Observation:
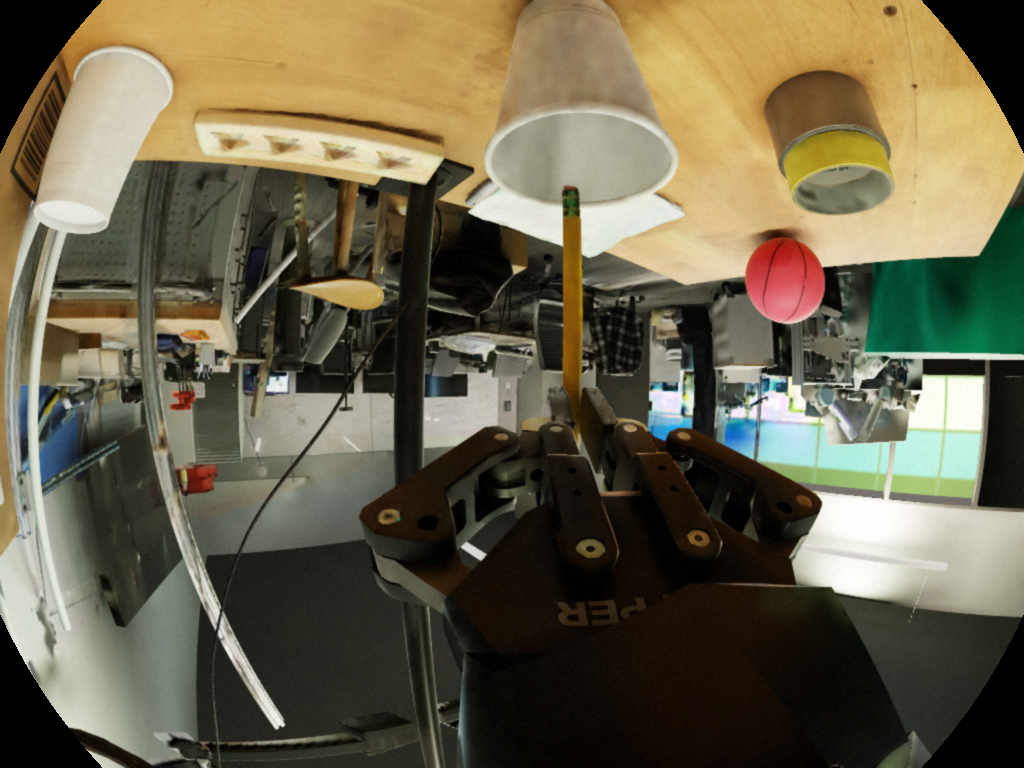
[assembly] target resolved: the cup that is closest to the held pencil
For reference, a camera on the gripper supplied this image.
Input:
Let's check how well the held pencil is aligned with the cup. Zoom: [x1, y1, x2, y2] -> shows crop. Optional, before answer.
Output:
[420, 30, 730, 340]
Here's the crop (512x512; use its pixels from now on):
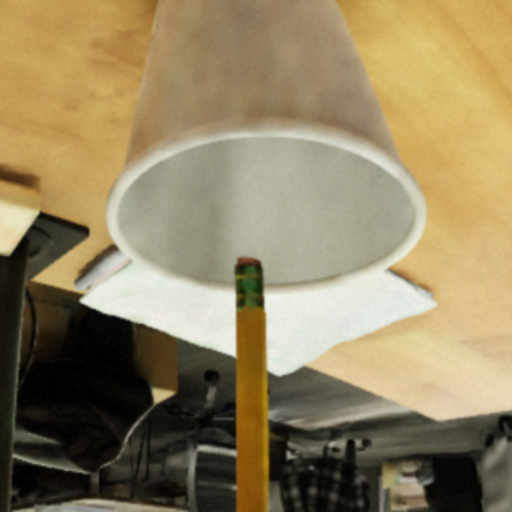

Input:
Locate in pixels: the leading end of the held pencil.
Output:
[248, 257]

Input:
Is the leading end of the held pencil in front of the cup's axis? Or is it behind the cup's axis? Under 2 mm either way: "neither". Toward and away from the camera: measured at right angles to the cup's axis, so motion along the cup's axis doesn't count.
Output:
Behind

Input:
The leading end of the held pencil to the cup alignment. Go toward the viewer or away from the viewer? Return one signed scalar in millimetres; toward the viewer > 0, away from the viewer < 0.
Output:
17

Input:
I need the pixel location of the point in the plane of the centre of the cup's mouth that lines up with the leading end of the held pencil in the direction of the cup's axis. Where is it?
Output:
[248, 257]

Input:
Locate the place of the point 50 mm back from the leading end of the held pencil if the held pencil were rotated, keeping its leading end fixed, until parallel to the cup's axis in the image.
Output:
[252, 413]

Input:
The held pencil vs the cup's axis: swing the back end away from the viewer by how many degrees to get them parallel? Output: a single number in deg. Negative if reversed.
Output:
1

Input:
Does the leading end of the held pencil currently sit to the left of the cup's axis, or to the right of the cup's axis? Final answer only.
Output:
Left

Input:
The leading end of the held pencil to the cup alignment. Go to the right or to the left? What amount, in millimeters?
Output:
Right, 6 mm

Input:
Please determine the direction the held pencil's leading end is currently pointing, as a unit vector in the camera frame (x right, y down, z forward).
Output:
[0.02, -1.00, 0.01]

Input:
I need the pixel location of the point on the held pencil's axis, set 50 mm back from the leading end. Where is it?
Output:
[251, 413]

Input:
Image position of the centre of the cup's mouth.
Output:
[266, 229]

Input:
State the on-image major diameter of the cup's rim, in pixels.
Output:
299 px

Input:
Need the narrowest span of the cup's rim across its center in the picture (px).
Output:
154 px

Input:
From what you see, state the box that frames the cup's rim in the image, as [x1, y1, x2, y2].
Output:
[117, 137, 416, 291]

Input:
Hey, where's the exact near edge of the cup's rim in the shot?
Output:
[263, 137]

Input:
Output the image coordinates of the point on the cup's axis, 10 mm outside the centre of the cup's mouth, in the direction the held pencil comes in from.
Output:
[268, 259]

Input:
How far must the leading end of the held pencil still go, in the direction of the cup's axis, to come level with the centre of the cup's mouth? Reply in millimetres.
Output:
0 mm
